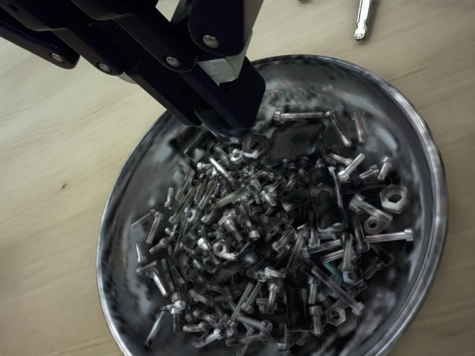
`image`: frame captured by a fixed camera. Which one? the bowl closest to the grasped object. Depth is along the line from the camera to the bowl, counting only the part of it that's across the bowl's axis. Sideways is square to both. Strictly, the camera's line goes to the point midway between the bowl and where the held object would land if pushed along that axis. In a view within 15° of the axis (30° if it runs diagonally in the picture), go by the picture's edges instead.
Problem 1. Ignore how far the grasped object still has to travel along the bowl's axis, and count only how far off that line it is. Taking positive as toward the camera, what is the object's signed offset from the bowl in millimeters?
-25.1 mm

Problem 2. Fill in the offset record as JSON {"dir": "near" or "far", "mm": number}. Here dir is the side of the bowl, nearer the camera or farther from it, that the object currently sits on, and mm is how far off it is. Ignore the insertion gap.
{"dir": "far", "mm": 25.1}

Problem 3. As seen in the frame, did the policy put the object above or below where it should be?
Above

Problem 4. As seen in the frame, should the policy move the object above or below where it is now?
Below

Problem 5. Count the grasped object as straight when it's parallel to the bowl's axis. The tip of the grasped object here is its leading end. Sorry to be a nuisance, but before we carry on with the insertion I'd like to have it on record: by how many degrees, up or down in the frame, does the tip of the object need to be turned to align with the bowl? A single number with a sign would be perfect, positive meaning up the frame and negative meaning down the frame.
+3°

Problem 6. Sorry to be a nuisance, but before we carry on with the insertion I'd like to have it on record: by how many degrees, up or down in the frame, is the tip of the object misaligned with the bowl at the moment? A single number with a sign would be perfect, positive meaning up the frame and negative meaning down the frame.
-3°
